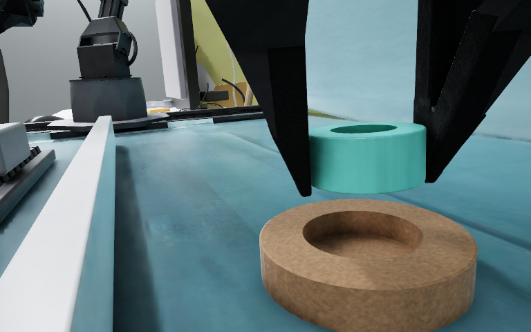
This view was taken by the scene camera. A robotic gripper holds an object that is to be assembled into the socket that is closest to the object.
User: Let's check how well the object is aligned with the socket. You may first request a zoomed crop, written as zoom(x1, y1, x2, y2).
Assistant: zoom(250, 80, 490, 320)
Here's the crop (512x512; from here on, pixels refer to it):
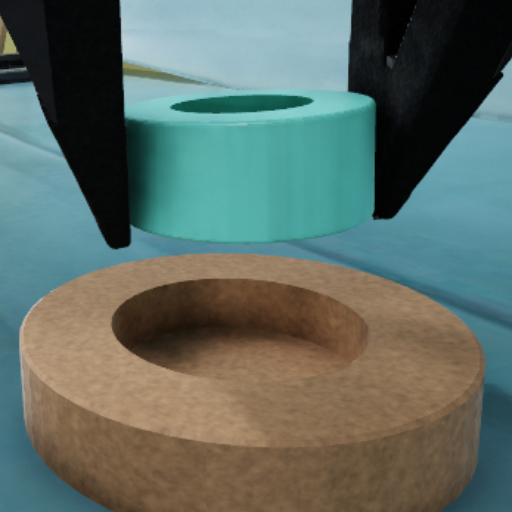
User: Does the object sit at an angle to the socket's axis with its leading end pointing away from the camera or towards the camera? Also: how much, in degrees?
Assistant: 1° towards
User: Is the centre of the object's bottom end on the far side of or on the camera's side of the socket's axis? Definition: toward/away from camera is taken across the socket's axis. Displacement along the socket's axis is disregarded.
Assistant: camera's side
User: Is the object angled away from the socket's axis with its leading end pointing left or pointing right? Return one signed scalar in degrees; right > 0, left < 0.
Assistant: 1
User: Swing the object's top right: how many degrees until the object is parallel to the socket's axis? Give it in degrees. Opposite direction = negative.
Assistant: 1
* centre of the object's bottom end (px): x=242, y=209
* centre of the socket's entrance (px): x=235, y=322
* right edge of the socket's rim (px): x=369, y=328
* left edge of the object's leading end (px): x=122, y=211
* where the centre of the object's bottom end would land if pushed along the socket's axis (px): x=241, y=326
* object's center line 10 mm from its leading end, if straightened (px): x=242, y=154
